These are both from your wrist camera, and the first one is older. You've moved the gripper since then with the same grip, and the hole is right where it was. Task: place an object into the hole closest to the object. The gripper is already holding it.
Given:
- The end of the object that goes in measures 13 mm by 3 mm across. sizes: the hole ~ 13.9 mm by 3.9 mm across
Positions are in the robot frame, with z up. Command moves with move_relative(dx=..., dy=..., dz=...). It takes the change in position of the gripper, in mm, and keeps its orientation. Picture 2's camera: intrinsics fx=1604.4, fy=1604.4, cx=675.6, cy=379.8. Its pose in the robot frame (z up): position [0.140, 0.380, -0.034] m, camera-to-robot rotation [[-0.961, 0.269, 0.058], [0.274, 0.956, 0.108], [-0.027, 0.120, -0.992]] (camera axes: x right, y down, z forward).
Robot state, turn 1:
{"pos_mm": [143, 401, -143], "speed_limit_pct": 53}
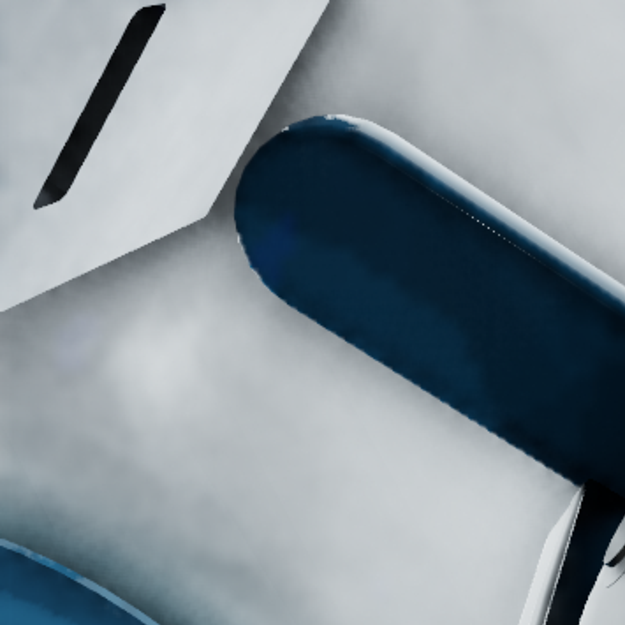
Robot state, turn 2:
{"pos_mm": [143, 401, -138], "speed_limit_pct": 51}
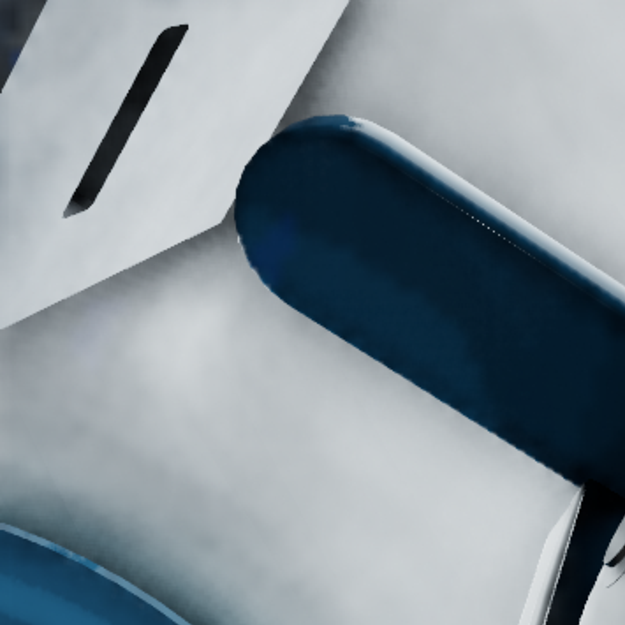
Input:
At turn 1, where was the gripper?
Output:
[143, 401, -143]
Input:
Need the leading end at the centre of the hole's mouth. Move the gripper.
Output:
move_relative(dx=6, dy=-4, dz=2)
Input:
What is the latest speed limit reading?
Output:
51%
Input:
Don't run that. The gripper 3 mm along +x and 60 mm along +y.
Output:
move_relative(dx=3, dy=60, dz=0)
